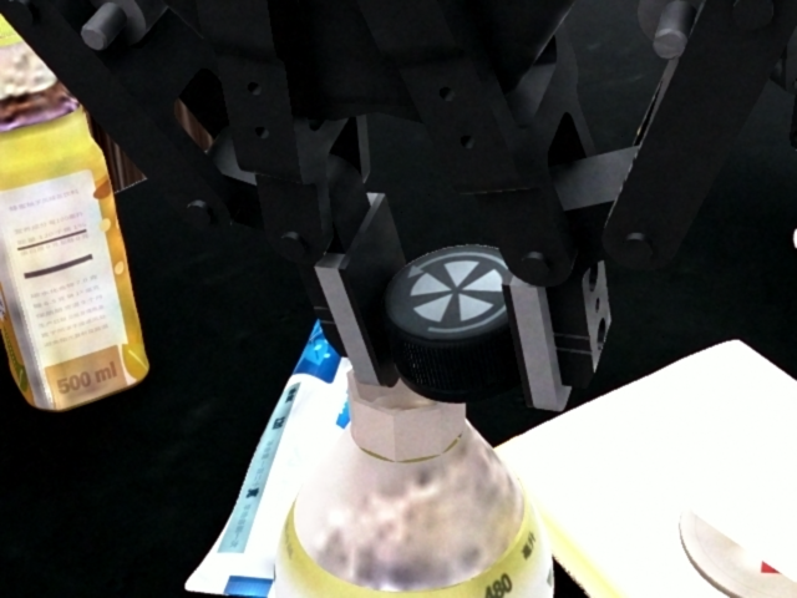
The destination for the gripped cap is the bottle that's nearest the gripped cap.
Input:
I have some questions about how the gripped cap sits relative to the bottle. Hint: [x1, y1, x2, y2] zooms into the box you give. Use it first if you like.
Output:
[280, 170, 700, 590]
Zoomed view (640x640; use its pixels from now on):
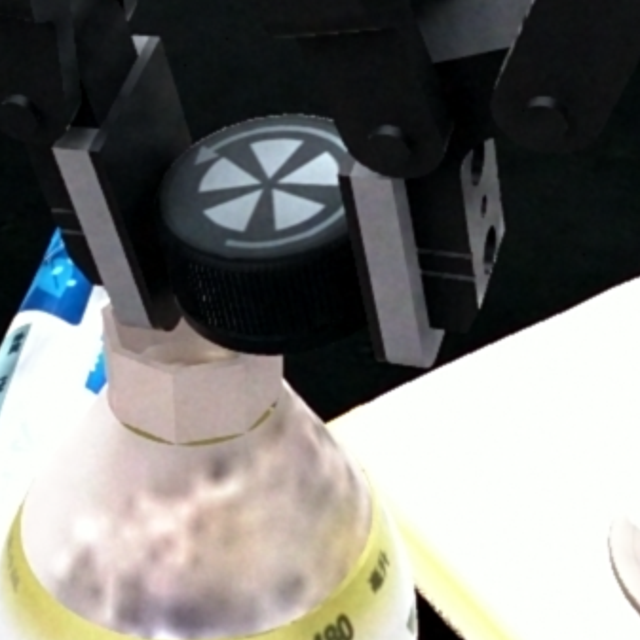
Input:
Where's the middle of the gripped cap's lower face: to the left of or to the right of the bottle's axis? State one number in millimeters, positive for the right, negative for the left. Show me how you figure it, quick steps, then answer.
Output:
Leading end at (288, 273), bottle at (190, 317)
Gap along the axis ≈ 9.1 mm
Pushed straight on, it lands at (288, 326)
Its miss has a component of 97.9 px to the right
Scale that way ≈ 7.14 px/mm
Offset = 97.9 / 7.14 = 13.7 mm
Answer: +13.7
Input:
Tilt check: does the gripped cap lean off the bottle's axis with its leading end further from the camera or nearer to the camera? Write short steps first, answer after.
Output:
If it were straight, the gripped cap would be seen about 54° from end-on
It's seen about 48° from end-on
Its rear end leans 54 - 48 = 6° nearer to the camera, so its leading end points further from the camera
Answer: further
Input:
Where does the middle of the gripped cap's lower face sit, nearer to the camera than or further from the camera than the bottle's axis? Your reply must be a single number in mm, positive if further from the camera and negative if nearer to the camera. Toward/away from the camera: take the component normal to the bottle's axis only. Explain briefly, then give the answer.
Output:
Leading end at (288, 273), bottle at (190, 317)
Gap along the axis ≈ 9.1 mm
Pushed straight on, it lands at (288, 326)
Its miss has a component of 11.1 px nearer to the camera
Scale that way ≈ 4.32 px/mm
Offset = 11.1 / 4.32 = 2.6 mm
Answer: -2.6
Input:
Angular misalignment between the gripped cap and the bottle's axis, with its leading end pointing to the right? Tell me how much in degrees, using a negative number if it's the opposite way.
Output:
+9
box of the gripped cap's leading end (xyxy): [174, 197, 404, 356]
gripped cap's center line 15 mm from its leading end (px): (270, 190)
